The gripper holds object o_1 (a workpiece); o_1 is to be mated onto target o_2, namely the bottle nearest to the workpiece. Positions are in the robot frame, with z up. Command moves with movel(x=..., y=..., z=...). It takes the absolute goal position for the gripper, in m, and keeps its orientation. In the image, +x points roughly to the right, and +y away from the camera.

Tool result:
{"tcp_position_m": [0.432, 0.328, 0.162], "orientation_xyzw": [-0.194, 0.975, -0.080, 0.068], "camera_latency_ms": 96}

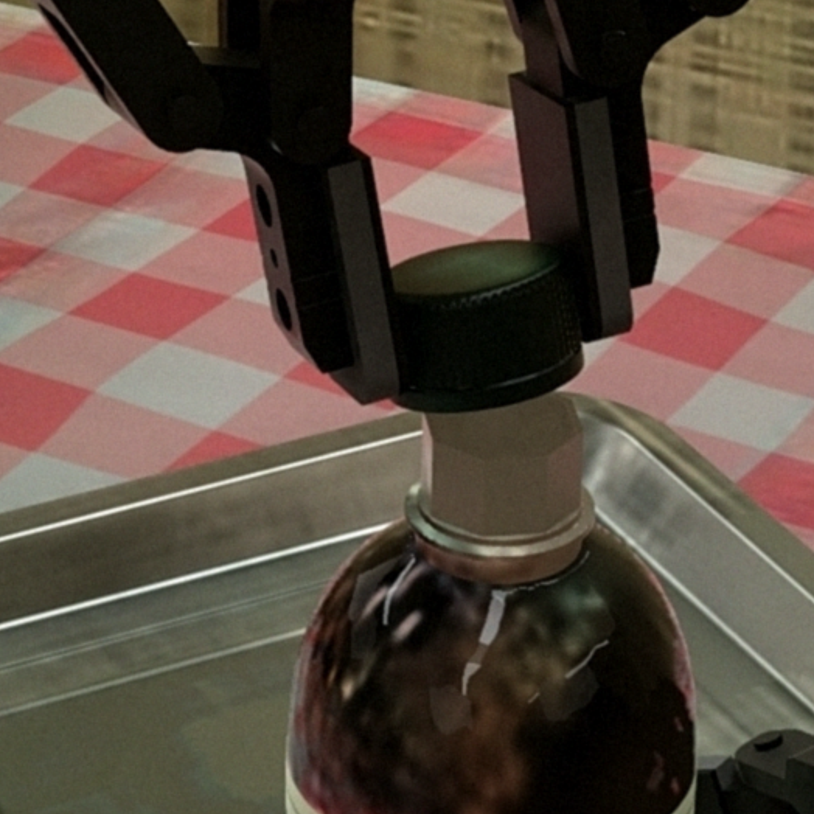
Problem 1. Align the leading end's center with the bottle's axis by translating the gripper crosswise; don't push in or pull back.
movel(x=0.435, y=0.330, z=0.162)
